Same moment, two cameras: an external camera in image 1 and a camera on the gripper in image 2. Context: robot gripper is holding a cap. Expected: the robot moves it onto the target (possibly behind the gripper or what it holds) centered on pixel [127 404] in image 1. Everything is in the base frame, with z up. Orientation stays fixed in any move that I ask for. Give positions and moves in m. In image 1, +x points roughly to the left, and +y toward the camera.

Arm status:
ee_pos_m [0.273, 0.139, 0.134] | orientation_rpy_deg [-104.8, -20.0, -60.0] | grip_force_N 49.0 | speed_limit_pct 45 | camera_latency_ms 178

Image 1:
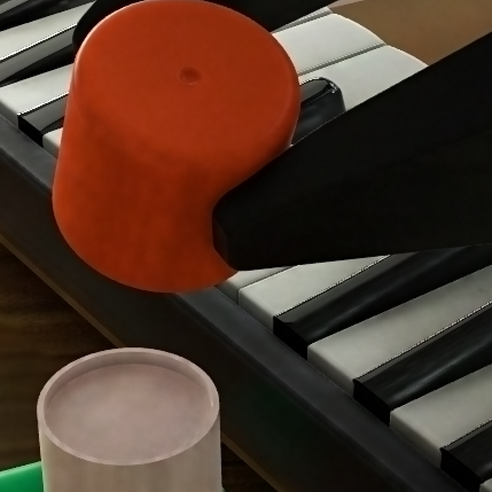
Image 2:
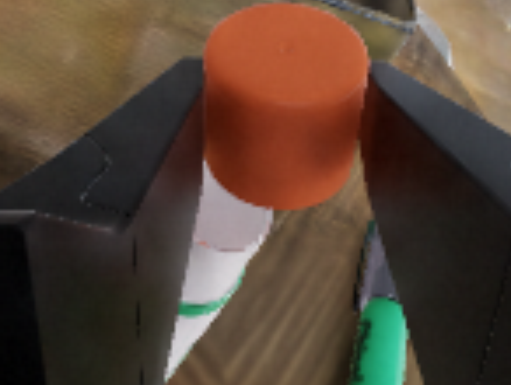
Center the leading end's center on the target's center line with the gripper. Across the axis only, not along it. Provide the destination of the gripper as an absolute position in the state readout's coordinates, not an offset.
[0.278, 0.143, 0.134]
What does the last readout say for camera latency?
178 ms
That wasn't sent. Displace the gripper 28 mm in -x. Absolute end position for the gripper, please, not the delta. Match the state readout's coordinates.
[0.245, 0.139, 0.134]
